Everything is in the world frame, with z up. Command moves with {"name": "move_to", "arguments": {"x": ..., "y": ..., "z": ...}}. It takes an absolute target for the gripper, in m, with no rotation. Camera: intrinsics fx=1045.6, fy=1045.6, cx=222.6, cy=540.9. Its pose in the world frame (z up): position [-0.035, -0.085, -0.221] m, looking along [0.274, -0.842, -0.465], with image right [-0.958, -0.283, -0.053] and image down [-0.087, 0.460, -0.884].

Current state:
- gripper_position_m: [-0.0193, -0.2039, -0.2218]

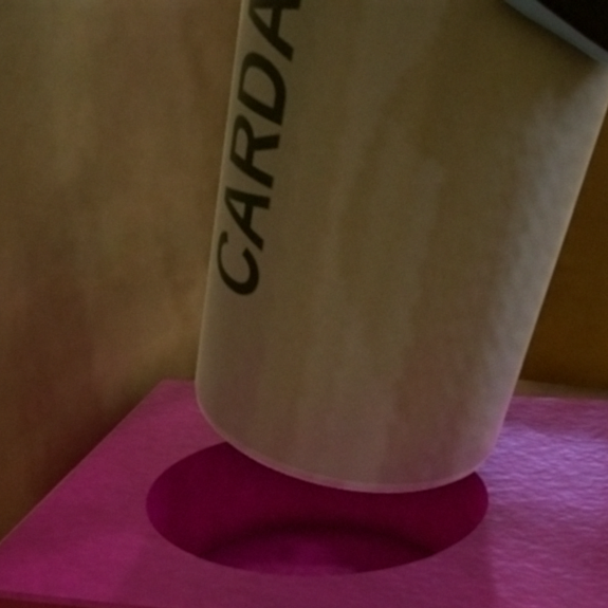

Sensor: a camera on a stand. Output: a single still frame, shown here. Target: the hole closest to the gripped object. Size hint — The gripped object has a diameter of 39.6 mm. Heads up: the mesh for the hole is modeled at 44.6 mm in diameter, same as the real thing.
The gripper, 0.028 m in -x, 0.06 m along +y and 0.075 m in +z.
{"name": "move_to", "arguments": {"x": -0.0473, "y": -0.1439, "z": -0.1468}}
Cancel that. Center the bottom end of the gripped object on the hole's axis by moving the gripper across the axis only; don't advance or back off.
{"name": "move_to", "arguments": {"x": -0.0164, "y": -0.1986, "z": -0.2218}}
